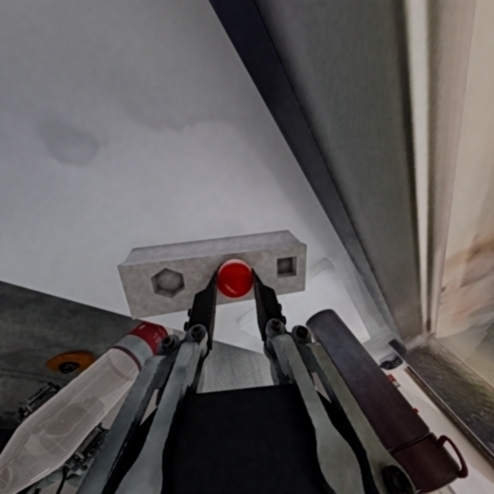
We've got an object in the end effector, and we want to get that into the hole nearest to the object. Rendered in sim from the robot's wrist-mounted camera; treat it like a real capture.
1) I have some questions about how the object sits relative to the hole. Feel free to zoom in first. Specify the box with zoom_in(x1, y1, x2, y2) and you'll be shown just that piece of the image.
zoom_in(180, 230, 280, 330)
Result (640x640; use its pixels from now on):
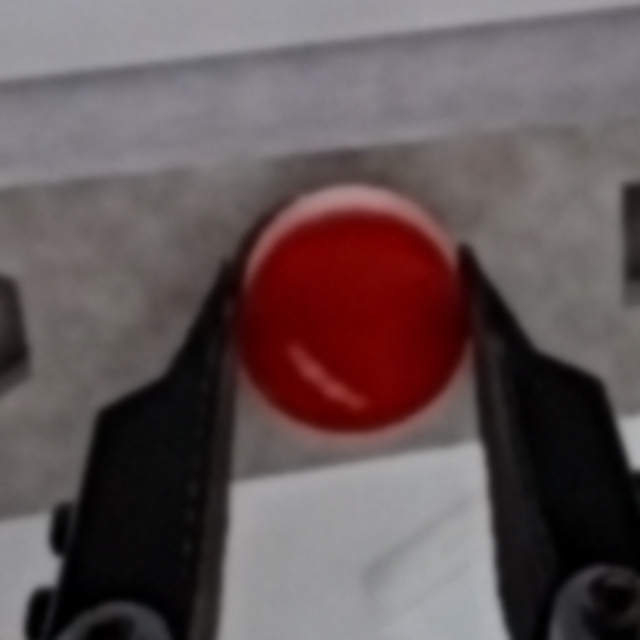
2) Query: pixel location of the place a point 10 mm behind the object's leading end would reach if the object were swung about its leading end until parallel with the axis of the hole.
(361, 314)
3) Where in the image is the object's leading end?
(352, 284)
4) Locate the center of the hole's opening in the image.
(330, 286)
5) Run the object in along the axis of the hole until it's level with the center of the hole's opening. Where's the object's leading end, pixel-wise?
(342, 250)
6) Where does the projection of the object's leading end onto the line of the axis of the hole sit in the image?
(339, 323)
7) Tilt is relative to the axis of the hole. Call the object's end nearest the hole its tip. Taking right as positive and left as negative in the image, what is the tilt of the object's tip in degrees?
5°
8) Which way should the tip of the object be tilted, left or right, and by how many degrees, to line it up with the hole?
Left, 5 degrees
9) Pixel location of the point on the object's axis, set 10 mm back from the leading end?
(353, 314)
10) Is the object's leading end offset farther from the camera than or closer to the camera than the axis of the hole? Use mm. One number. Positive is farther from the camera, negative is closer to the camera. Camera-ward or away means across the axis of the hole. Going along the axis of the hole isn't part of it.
-6
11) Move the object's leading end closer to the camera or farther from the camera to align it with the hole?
farther
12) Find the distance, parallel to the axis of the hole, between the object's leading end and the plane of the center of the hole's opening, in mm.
13 mm
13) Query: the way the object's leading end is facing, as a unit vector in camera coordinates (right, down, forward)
[-0.10, -0.24, 0.97]
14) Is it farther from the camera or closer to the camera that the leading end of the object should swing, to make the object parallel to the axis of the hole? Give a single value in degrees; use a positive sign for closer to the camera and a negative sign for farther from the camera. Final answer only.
1
